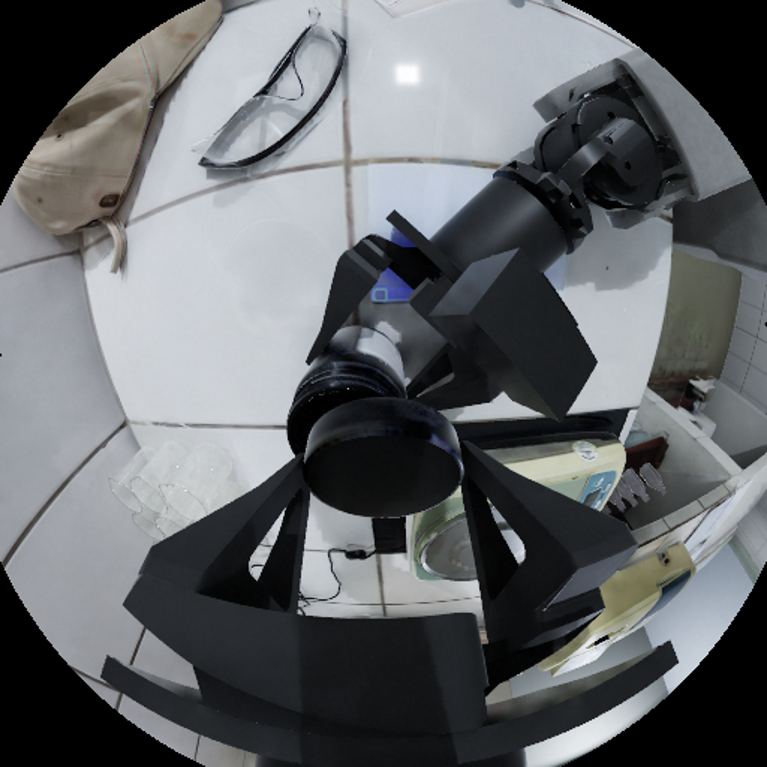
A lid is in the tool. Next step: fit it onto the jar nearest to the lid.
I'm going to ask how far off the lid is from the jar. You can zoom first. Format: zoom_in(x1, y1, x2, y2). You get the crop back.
zoom_in(230, 210, 580, 560)
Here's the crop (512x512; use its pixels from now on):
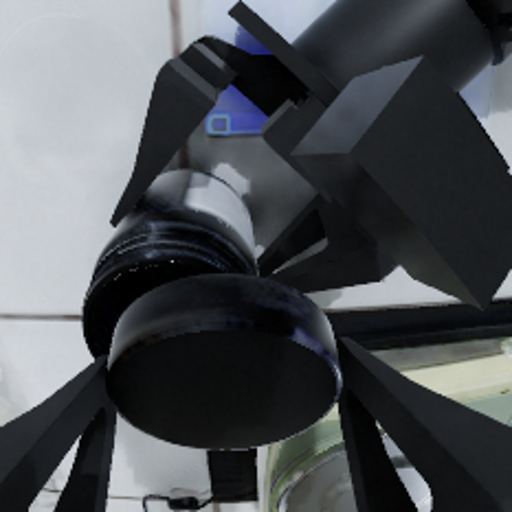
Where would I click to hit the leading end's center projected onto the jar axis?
[163, 361]
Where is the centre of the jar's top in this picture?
[167, 339]
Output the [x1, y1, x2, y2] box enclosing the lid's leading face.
[114, 271, 332, 410]
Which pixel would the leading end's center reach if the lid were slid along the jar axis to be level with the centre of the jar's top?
[223, 333]
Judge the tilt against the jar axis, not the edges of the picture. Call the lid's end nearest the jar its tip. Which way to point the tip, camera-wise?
Away from the camera.
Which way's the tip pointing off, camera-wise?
Toward the camera.
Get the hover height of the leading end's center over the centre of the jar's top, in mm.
11 mm
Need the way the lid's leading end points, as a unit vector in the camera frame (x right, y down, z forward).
[-0.02, -0.62, 0.79]
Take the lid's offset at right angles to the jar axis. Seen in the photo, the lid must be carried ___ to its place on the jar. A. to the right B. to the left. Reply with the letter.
B
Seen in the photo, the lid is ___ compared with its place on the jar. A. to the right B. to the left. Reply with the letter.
A
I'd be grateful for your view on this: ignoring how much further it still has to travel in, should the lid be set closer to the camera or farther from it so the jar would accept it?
farther
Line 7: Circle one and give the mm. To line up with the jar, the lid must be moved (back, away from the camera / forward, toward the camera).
Back, away from the camera, 5 mm
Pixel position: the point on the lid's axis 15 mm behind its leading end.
[224, 397]
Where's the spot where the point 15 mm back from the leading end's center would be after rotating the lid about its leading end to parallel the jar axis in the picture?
[223, 390]
